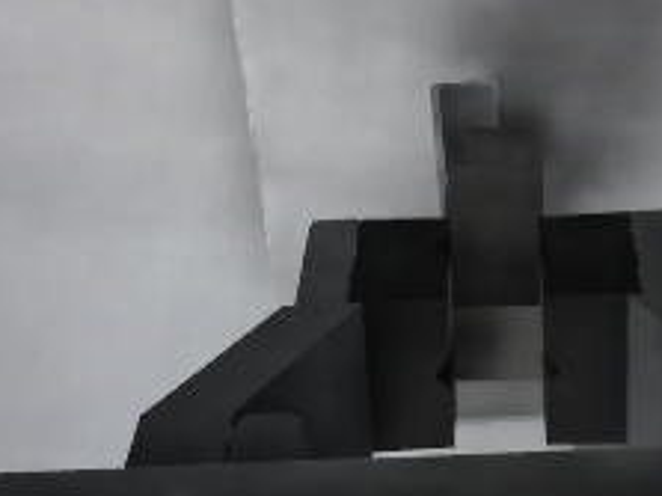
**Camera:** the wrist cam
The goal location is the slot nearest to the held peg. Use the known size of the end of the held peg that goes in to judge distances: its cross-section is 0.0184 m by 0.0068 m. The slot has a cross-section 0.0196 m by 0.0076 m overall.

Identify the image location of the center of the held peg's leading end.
(499, 193)
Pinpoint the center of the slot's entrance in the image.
(468, 154)
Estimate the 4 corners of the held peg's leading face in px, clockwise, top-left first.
(467, 127), (527, 126), (528, 255), (471, 256)
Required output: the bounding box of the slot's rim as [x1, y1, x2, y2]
[430, 80, 505, 224]
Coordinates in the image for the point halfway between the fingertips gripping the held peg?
(496, 263)
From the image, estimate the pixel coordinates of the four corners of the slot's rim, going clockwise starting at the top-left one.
(430, 83), (496, 80), (505, 221), (442, 224)
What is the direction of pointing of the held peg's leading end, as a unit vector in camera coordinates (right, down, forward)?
[-0.03, -0.46, 0.89]
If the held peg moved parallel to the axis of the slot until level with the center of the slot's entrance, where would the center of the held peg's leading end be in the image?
(499, 178)
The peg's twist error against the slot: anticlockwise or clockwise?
The twist error is clockwise.
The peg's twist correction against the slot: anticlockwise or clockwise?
The twist correction is anticlockwise.
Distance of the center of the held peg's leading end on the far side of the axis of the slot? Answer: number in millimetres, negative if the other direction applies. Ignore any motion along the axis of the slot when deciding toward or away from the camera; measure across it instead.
3
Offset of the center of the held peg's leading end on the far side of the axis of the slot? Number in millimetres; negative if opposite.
3
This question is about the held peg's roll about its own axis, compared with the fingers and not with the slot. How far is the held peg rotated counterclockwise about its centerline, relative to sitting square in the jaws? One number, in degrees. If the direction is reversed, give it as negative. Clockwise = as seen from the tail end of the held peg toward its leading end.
-1
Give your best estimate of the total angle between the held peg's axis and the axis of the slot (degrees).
1°
